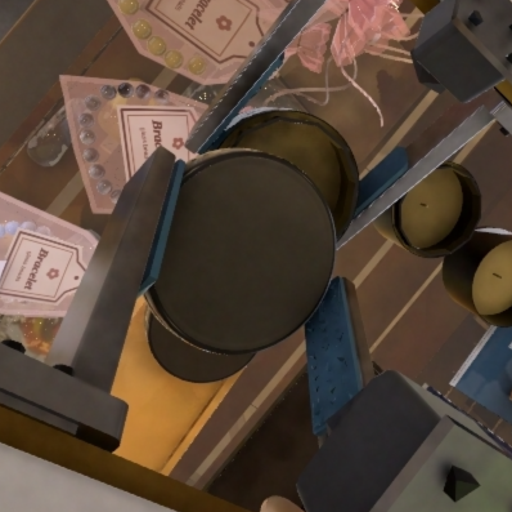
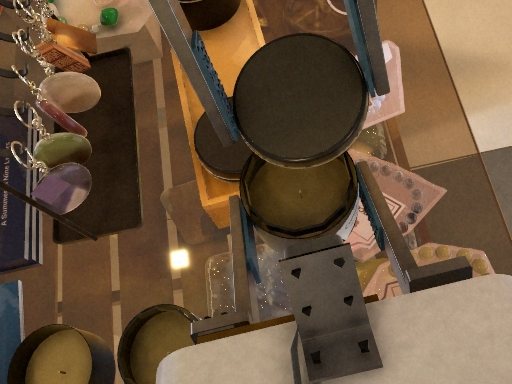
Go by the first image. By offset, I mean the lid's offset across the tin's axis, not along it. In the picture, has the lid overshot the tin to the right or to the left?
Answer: It has overshot to the left.
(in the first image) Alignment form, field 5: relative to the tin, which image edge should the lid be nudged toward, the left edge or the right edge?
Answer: Right edge
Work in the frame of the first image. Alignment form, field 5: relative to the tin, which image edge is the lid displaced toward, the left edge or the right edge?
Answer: Left edge
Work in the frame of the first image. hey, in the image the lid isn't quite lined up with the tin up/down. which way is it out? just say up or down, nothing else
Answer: down
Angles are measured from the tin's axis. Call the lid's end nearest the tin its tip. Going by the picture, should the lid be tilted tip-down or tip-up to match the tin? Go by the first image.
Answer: tip-up
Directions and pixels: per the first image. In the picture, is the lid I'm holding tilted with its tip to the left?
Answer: Yes
